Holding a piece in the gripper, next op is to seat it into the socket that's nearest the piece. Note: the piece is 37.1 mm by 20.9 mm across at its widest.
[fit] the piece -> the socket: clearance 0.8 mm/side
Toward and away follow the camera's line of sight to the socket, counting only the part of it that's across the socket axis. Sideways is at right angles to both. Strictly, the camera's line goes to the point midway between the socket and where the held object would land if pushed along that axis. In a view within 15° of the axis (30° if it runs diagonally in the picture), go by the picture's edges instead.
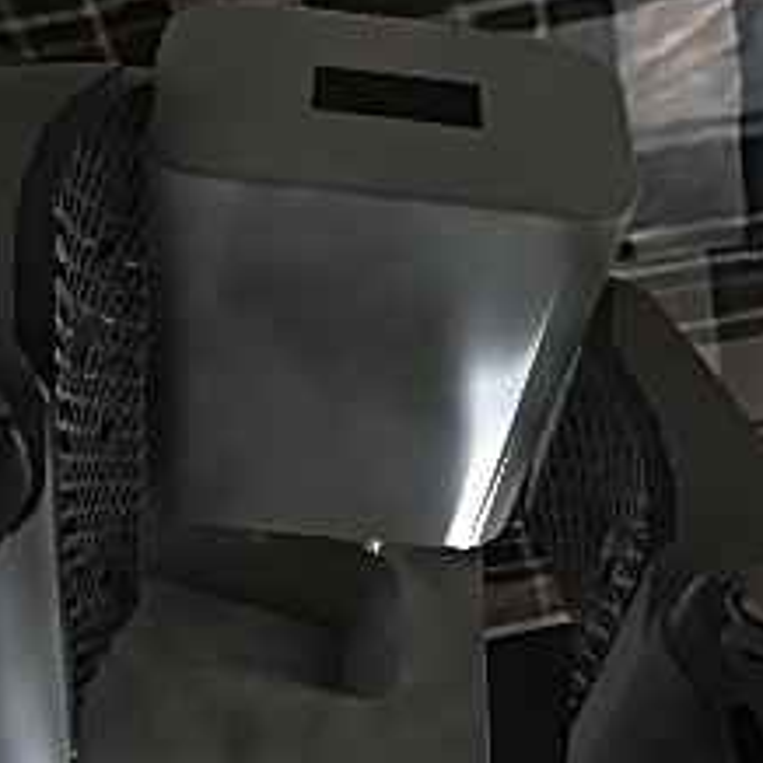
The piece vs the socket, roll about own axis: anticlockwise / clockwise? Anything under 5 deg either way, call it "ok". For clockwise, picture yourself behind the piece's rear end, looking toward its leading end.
ok

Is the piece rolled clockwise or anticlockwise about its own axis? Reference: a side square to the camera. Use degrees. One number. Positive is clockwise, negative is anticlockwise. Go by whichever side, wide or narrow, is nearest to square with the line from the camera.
-6

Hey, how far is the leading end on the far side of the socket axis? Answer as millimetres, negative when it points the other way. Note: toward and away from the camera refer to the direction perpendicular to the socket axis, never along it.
+5.5

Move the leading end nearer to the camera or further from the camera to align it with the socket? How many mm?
nearer, 5.5 mm

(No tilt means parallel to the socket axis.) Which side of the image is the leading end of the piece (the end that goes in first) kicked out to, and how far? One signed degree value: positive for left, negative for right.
-11°

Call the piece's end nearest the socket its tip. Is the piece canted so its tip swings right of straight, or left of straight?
Right

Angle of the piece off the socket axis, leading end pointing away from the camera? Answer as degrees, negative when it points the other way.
+14

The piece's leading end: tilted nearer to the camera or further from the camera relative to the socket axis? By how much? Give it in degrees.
further, 14 deg

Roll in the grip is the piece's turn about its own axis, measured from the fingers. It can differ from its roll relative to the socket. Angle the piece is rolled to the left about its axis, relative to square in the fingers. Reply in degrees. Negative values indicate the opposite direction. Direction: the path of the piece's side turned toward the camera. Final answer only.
-1

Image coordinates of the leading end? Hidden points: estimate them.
[315, 529]

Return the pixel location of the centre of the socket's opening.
[249, 588]

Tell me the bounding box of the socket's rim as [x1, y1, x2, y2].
[73, 469, 402, 708]

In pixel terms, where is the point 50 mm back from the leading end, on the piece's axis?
[373, 222]

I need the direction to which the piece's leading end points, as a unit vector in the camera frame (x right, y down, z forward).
[-0.12, 0.62, 0.77]

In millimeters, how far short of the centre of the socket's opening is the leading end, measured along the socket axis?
8.8 mm

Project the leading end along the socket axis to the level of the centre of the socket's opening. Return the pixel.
[288, 570]

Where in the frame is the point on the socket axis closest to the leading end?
[275, 546]

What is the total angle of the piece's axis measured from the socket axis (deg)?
18 deg
